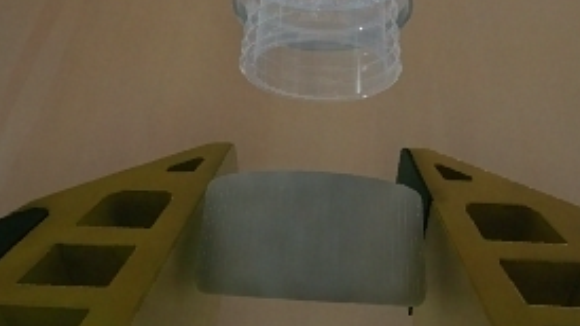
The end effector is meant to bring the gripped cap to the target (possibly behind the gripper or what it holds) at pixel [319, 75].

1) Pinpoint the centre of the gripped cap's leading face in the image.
[313, 194]

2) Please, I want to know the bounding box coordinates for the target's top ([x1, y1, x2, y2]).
[238, 36, 401, 103]

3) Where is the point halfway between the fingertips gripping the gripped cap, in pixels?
[314, 162]

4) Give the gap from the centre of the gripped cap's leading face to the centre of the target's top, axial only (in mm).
19.2 mm

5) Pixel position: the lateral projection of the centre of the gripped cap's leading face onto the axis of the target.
[316, 188]

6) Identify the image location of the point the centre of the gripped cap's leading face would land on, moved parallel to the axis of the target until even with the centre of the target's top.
[317, 86]

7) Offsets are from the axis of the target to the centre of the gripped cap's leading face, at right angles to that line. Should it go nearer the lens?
Yes

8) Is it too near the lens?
No

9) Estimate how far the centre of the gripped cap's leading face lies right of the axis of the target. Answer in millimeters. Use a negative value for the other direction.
-0.4

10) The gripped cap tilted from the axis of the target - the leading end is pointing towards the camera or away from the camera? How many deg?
away, 0.2 deg

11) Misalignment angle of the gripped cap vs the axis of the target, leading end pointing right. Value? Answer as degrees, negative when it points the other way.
0.6
